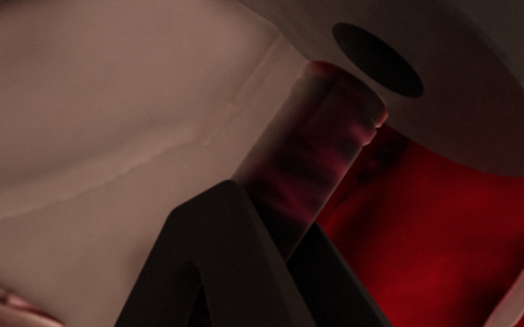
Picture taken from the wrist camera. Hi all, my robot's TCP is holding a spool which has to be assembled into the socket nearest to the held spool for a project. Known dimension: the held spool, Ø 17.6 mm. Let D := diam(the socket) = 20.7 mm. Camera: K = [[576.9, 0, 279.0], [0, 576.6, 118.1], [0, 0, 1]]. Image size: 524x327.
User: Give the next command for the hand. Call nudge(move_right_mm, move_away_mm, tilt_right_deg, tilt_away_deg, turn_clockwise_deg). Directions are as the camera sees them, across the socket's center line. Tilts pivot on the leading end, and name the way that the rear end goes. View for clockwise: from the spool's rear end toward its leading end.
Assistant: nudge(1.0, -1.2, -5, -1, 0)
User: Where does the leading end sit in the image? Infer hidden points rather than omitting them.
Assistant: (349, 85)
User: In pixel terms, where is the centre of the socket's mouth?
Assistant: (376, 61)
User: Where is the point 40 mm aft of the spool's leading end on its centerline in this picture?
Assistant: (224, 268)
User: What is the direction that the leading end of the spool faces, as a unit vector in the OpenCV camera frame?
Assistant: [0.57, -0.81, 0.14]
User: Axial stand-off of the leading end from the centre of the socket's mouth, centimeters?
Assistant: 0.64 cm
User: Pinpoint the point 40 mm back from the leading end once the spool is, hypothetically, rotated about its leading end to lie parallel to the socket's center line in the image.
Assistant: (210, 258)
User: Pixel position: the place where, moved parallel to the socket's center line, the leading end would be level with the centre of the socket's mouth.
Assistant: (370, 59)
